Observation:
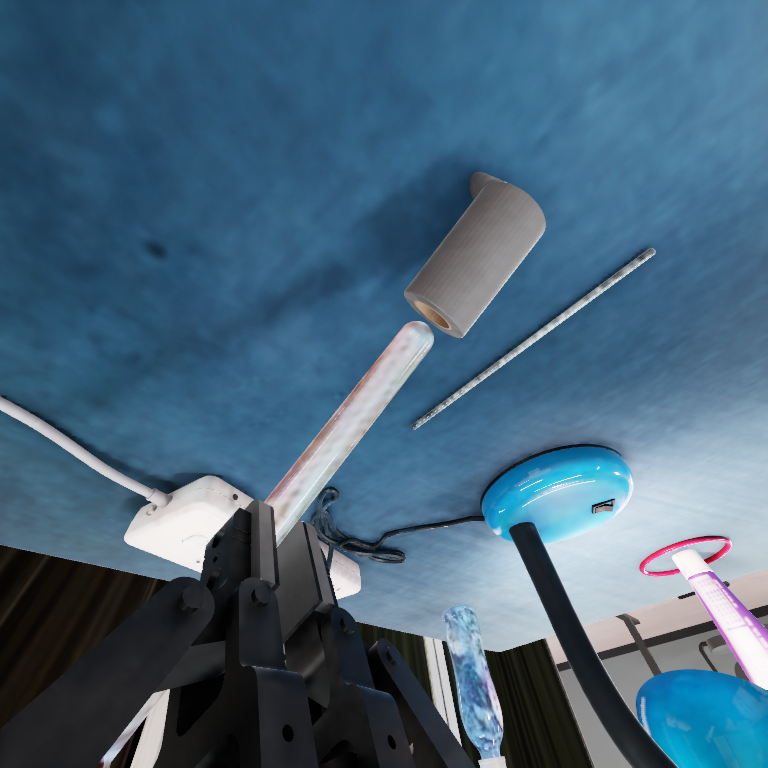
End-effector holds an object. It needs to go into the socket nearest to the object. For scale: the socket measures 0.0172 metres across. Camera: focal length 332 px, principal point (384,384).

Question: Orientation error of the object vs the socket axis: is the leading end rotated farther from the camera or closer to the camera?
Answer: farther
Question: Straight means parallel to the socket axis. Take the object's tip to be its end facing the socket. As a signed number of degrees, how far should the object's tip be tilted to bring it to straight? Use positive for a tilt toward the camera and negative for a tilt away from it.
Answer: +8°
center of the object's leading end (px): (426,325)
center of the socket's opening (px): (432,315)
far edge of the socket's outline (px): (430,318)
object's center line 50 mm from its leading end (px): (355,416)
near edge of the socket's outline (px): (435,311)
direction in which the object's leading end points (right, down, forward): [0.61, -0.78, 0.12]
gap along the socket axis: 4.5 mm
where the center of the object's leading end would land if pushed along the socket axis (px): (432,317)
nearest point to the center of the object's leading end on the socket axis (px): (426,323)
